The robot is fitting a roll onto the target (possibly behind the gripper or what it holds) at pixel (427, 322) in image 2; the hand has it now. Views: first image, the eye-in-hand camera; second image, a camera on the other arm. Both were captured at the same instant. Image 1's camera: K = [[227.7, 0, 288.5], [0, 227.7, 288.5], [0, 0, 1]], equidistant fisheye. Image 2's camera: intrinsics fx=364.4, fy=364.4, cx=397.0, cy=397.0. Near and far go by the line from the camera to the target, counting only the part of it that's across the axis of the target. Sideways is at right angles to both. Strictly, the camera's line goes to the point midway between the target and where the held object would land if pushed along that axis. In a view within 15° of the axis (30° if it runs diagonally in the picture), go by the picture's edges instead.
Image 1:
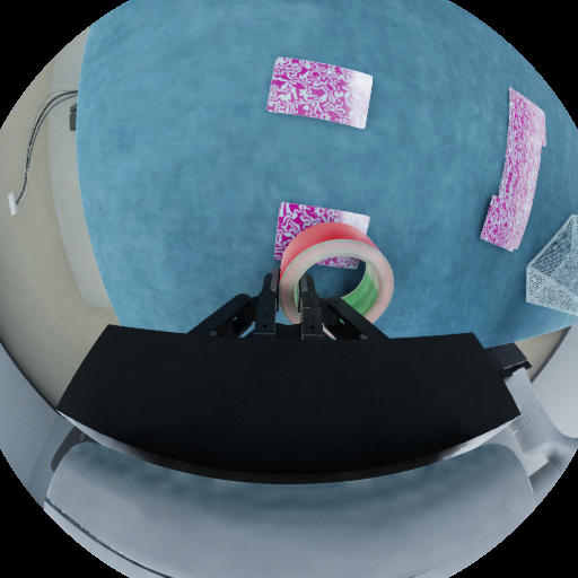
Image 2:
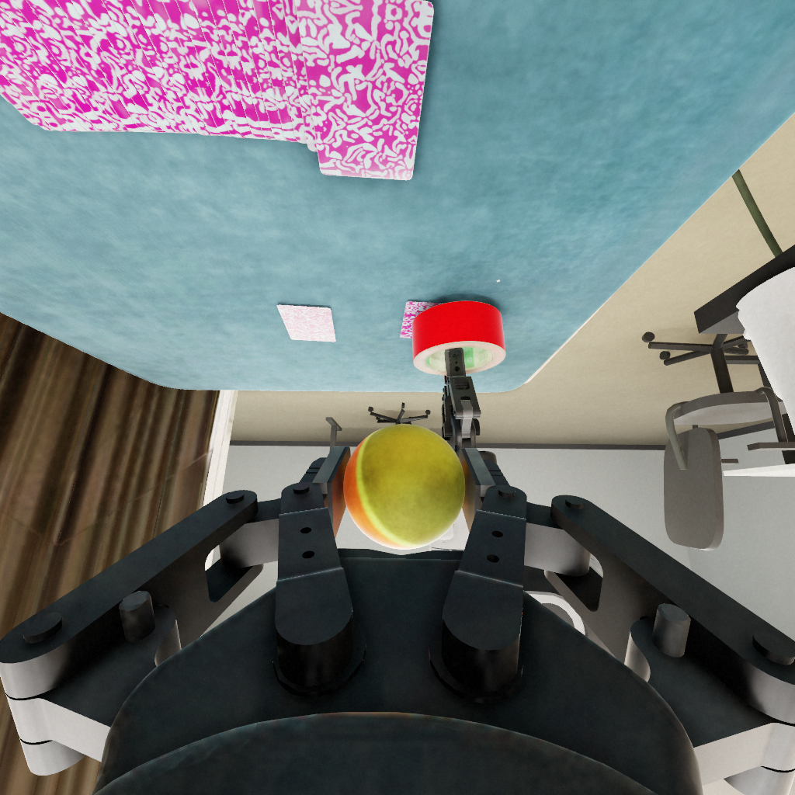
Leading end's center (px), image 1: (330, 270)
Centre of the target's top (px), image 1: (321, 237)
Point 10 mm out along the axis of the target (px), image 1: (323, 240)
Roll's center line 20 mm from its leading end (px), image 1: (333, 280)
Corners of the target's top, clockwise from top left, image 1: (279, 202), (370, 216), (357, 269), (274, 259)
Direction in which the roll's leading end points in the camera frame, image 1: [0.01, -0.55, 0.84]
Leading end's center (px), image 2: (455, 323)
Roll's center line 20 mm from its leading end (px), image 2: (457, 339)
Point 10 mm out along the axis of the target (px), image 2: (427, 330)
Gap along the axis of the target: 7 mm
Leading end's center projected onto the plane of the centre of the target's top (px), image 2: (455, 318)
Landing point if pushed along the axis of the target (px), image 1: (329, 267)
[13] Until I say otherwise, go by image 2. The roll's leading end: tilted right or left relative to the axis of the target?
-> Left
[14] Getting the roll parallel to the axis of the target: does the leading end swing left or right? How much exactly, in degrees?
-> 2 degrees right
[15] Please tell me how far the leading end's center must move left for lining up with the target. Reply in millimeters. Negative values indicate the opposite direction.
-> 32
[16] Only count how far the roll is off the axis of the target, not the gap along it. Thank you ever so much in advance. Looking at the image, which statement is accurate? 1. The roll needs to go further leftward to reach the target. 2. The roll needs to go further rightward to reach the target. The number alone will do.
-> 1
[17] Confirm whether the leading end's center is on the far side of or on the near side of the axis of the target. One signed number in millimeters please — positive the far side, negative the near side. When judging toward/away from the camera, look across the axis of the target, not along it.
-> -8
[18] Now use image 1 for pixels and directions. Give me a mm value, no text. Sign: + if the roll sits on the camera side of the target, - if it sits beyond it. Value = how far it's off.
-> -33
